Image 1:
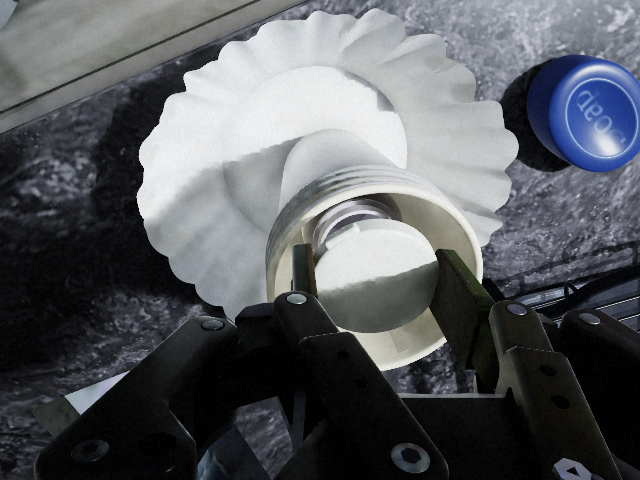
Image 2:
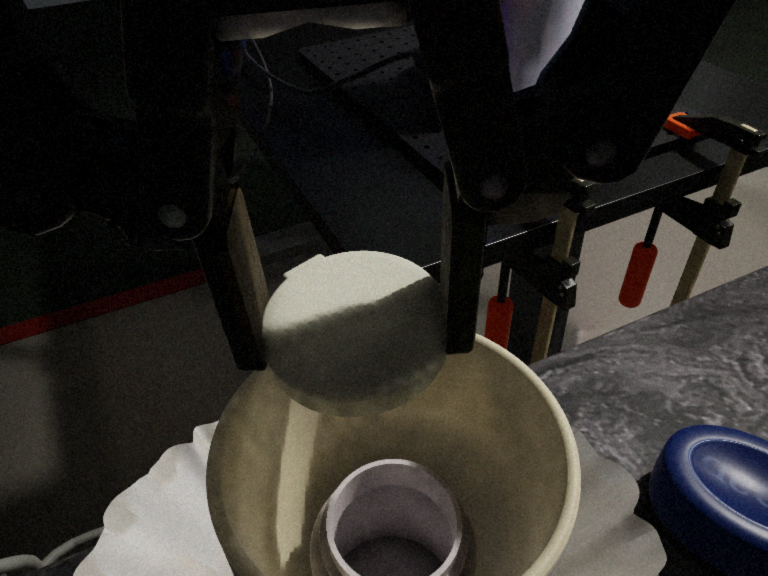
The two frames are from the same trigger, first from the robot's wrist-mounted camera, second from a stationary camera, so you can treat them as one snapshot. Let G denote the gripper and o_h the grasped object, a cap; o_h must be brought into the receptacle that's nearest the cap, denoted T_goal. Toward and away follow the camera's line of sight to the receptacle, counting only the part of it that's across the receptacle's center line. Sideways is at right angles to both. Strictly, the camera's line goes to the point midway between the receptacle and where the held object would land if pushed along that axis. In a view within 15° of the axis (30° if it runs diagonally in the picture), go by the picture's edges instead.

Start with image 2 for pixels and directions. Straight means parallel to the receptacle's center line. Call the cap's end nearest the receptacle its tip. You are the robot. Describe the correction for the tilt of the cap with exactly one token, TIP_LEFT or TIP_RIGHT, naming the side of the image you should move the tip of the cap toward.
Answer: TIP_LEFT
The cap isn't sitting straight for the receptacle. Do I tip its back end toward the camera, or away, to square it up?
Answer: Away
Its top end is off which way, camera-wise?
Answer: Toward the camera.
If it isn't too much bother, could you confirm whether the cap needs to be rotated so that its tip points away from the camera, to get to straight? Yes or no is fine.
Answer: No
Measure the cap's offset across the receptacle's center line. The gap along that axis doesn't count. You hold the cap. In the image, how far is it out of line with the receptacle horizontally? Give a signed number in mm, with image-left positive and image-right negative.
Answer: +6.5 mm
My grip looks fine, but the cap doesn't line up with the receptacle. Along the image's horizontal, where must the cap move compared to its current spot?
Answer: To the right of it.
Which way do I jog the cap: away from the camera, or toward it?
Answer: toward
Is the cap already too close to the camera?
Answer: No
